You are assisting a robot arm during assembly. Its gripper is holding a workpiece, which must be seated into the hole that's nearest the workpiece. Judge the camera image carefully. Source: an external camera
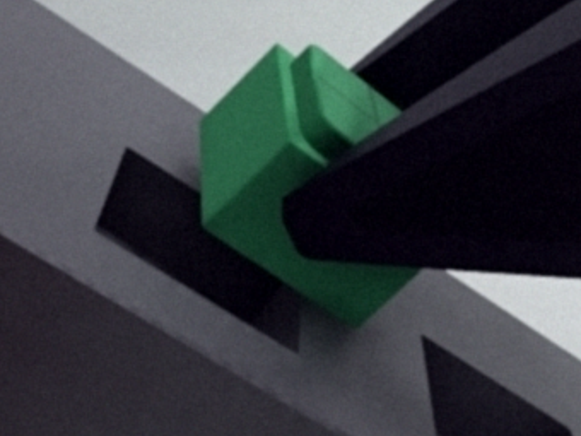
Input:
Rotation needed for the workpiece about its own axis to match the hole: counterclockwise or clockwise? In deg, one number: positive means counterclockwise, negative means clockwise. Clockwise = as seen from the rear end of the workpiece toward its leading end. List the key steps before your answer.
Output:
Across its leading end, its midline runs from (200, 170) to (347, 272)
Matched to the hole, that would run from (201, 161) to (348, 282)
So it's rolled about 11° counterclockwise
So: -11

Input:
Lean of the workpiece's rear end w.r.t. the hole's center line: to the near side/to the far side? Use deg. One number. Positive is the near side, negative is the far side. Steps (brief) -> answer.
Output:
If it were straight, the workpiece would be seen about 70° from end-on
It's seen about 67° from end-on
Its rear end leans 70 - 67 = 3° to the near side, so its leading end points to the far side
So: 3

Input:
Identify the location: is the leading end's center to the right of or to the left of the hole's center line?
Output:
Right

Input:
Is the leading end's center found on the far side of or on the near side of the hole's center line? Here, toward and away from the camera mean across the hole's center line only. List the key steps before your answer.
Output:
Leading end at (276, 223), hole at (208, 245)
Gap along the axis ≈ 3.9 mm
Pushed straight in, it lands at (262, 241)
Its miss has a component of 35.7 px to the far side
Scale that way ≈ 2.35 px/mm
Offset = 35.7 / 2.35 = 15.2 mm
So: Far side

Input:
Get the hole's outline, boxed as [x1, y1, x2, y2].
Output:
[93, 145, 301, 355]

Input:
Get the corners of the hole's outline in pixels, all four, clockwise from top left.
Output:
(126, 145), (301, 257), (298, 355), (93, 230)

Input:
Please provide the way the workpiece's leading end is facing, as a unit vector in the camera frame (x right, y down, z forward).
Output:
[-0.70, 0.64, 0.30]

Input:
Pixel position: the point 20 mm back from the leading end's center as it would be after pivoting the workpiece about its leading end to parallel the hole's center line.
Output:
(349, 127)

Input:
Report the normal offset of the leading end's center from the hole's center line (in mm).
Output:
16.5 mm
